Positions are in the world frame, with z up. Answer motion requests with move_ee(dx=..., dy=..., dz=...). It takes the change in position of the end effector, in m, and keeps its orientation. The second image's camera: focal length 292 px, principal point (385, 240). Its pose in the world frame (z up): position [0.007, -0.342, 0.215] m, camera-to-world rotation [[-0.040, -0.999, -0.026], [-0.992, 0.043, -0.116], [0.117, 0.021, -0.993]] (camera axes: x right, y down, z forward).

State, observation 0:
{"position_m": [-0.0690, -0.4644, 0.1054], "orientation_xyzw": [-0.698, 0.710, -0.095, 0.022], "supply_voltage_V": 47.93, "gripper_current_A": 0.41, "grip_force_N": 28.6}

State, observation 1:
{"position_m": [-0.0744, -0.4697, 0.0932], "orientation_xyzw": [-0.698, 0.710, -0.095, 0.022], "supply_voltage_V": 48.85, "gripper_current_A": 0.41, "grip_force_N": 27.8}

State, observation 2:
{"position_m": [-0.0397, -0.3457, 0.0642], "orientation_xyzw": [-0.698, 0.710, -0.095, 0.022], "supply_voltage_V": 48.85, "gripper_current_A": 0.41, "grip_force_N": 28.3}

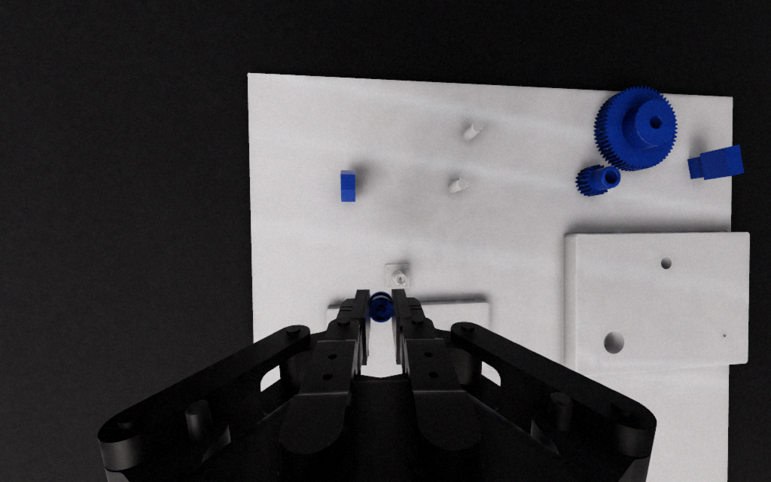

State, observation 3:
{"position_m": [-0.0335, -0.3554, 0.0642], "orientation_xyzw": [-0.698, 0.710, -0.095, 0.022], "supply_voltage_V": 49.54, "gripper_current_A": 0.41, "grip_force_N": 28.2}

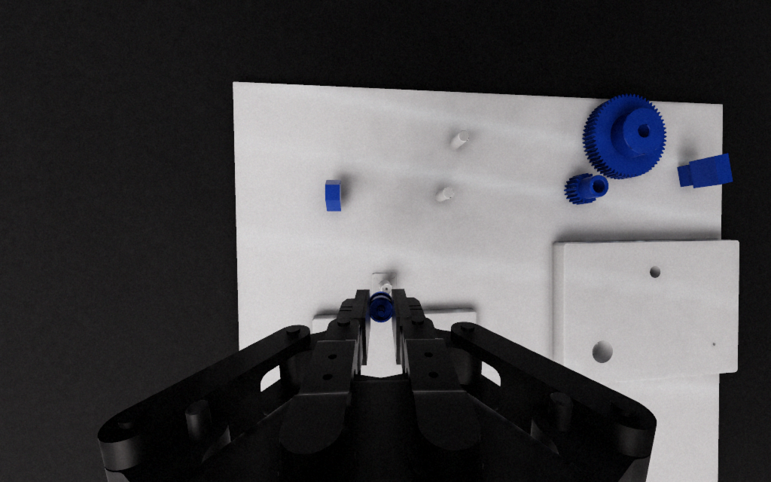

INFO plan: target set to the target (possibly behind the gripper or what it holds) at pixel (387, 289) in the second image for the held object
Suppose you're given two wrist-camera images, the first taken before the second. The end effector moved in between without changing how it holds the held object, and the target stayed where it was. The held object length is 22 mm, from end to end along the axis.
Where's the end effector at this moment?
[-0.0335, -0.3554, 0.0642]
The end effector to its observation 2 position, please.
move_ee(dx=-0.0062, dy=0.0097, dz=0.0000)
